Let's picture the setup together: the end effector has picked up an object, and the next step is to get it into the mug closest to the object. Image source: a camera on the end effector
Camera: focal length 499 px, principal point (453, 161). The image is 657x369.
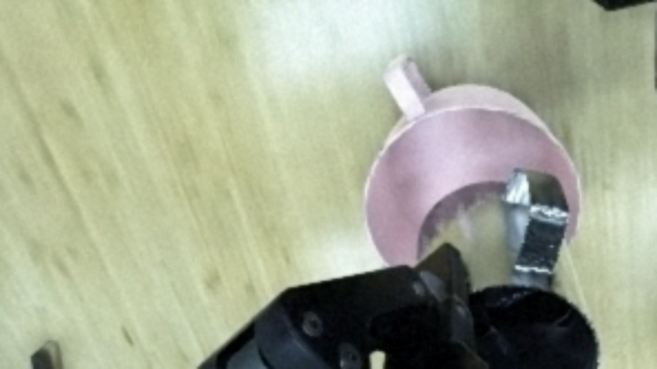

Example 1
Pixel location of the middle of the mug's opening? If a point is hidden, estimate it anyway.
(472, 211)
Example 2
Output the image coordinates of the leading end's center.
(489, 246)
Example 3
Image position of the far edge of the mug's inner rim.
(484, 300)
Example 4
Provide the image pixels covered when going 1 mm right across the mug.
1.7
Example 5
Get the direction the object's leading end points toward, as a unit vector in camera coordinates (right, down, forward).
[-0.01, -0.34, 0.94]
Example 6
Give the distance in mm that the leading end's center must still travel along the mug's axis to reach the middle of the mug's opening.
Can't tell exactly at this size: probably 9 to 38 mm. A closer look would settle it.
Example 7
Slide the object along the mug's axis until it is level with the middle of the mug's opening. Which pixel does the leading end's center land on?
(485, 220)
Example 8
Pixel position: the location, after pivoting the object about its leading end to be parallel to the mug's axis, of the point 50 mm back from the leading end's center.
(498, 306)
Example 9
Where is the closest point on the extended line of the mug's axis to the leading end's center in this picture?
(475, 237)
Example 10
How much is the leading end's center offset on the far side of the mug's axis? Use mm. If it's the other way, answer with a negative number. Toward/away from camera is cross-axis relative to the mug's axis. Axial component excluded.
7
